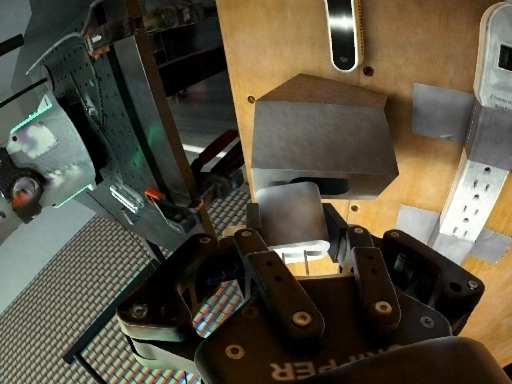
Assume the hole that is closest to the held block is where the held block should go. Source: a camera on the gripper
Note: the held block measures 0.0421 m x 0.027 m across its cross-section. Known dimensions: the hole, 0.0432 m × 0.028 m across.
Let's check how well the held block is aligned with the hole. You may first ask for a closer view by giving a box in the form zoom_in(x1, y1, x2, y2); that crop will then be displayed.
zoom_in(180, 100, 430, 350)
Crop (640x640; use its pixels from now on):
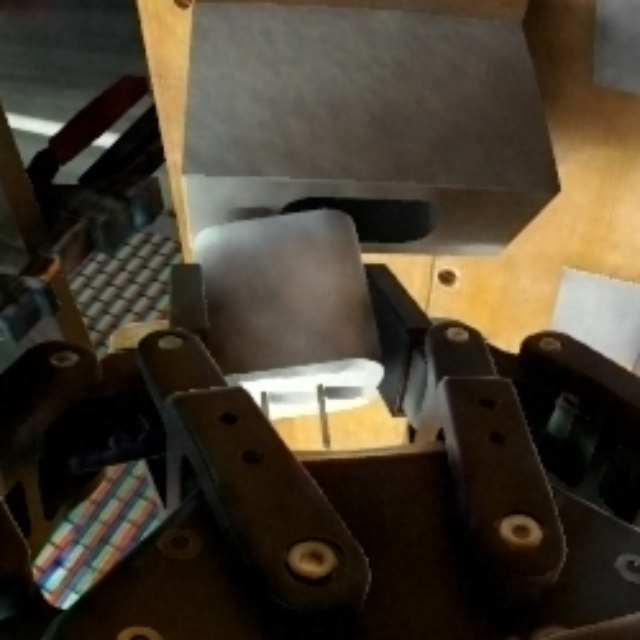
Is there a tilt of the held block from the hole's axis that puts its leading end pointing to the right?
No
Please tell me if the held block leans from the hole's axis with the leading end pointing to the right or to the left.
Left
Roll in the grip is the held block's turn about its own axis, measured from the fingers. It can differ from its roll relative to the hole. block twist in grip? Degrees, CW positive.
-14°
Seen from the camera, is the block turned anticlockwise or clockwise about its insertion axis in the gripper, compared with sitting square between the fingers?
Anticlockwise
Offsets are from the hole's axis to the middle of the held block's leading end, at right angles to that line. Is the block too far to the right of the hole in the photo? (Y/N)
N
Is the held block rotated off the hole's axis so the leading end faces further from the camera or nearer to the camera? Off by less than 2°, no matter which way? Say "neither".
Further
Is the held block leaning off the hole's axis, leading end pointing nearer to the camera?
No
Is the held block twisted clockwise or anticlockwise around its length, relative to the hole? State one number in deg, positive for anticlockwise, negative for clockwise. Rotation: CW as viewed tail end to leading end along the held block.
+10
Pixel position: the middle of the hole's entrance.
(360, 221)
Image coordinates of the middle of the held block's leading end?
(275, 248)
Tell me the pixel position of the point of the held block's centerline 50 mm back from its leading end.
(295, 428)
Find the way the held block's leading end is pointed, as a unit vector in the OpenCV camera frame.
[-0.03, -0.78, 0.62]
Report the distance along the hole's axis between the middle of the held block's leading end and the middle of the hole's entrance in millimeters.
7.3 mm
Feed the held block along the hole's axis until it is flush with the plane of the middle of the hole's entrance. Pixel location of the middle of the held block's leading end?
(275, 223)
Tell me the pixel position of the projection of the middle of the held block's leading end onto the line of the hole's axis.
(361, 247)
